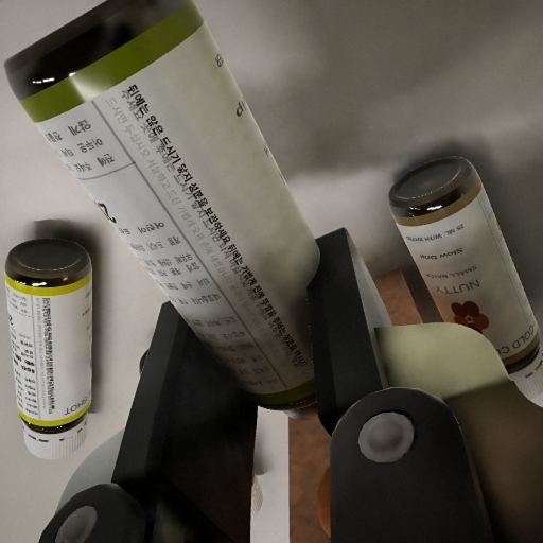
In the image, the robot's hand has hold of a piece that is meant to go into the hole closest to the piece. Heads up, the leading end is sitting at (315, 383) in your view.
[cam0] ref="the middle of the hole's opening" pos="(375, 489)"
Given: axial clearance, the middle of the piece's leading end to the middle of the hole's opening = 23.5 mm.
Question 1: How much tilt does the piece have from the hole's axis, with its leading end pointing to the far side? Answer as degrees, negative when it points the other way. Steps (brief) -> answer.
If it were straight, the piece would be seen about 52° from end-on
It's seen about 45° from end-on
Its rear end leans 52 - 45 = 7° to the near side, so its leading end points to the far side
=> 7

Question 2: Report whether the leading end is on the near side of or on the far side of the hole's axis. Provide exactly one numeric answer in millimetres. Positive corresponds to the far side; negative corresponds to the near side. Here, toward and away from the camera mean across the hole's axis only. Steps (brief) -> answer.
Leading end at (315, 383), hole at (375, 489)
Gap along the axis ≈ 23.5 mm
Pushed straight in, it lands at (359, 462)
Its miss has a component of 31.2 px to the far side
Scale that way ≈ 4.09 px/mm
Offset = 31.2 / 4.09 = 7.6 mm
=> 7.6

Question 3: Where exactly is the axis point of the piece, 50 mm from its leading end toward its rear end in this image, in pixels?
(175, 159)

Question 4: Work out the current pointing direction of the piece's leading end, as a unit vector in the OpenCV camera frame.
[0.43, 0.73, 0.53]

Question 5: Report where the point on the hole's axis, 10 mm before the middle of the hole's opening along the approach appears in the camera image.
(357, 456)

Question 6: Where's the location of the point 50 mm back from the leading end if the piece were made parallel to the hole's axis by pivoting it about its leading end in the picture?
(183, 144)

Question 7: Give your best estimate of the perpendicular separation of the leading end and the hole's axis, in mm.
7.6 mm
